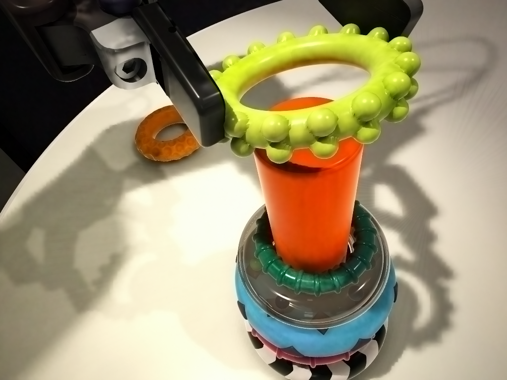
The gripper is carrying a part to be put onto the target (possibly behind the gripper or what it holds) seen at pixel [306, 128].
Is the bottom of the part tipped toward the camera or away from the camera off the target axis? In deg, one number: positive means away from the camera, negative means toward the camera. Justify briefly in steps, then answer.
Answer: If it were straight, the part would be seen about 51° from end-on
It's seen about 62° from end-on
Its back end leans 62 - 51 = 11° away from the camera, so its bottom points toward the camera
=> -11
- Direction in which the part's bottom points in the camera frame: [0.22, 0.74, 0.64]
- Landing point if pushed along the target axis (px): [305, 127]
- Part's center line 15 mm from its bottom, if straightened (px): [303, 65]
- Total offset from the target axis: 0.2 mm
